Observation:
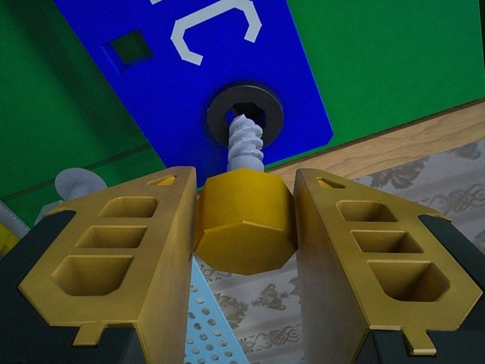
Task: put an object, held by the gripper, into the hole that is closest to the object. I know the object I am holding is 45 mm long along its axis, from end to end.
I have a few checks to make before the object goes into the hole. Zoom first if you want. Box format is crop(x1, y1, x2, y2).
crop(160, 80, 340, 260)
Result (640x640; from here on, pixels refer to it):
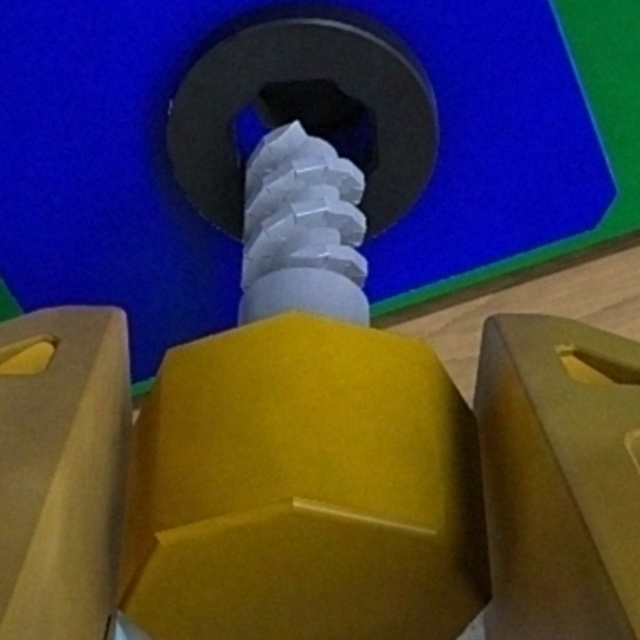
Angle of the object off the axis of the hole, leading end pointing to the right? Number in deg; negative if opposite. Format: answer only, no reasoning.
0
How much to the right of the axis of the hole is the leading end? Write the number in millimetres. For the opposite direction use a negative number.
0
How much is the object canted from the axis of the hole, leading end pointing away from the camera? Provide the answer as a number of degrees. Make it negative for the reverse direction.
-12
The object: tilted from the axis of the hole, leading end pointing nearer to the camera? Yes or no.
yes
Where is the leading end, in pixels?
(304, 159)
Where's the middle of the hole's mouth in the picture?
(303, 145)
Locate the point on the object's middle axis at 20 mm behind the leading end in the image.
(303, 334)
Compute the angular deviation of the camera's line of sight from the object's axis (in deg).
43
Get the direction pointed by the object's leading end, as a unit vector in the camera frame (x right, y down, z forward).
[0.01, -0.77, 0.63]
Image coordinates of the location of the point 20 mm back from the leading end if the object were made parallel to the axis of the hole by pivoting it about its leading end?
(302, 296)
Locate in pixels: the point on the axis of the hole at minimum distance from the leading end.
(303, 156)
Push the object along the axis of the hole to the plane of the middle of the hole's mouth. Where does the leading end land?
(304, 147)
